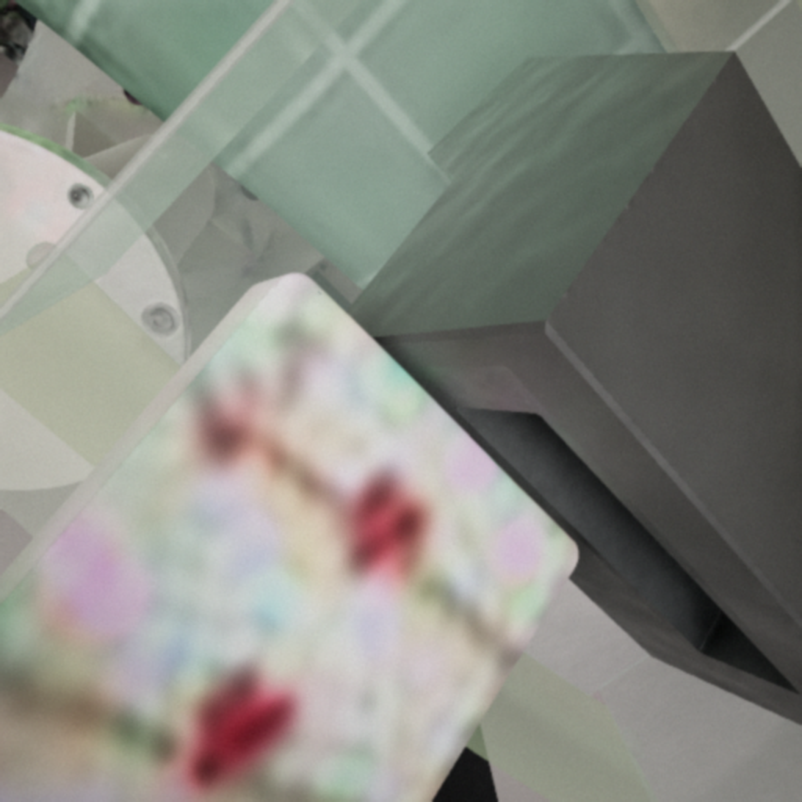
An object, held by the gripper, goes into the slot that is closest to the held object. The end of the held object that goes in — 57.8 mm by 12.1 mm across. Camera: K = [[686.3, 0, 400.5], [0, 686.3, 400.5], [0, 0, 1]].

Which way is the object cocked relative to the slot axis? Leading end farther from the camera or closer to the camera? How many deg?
Closer, 1°

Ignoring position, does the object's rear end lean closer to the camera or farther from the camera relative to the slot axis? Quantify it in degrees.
Farther, 1°

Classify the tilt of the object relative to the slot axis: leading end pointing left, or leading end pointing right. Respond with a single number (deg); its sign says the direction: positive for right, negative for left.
0

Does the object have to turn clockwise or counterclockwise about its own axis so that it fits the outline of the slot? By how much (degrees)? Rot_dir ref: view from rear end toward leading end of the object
Counterclockwise, 1°

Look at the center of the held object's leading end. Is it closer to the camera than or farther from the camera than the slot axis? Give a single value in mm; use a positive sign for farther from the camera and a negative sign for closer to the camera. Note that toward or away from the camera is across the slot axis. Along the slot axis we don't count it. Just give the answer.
-6.0

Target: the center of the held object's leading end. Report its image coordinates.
(435, 418)

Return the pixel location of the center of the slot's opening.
(636, 558)

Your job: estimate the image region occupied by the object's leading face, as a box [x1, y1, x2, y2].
[265, 263, 585, 545]

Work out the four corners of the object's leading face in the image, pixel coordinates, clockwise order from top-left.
(265, 274), (298, 263), (585, 545), (531, 526)

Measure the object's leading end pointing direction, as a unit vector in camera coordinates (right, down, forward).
[0.58, -0.77, 0.25]

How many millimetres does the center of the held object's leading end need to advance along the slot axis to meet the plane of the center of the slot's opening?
0.6 mm

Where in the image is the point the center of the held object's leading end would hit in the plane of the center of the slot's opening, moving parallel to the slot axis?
(438, 415)

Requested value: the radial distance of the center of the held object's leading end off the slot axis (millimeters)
32.2 mm
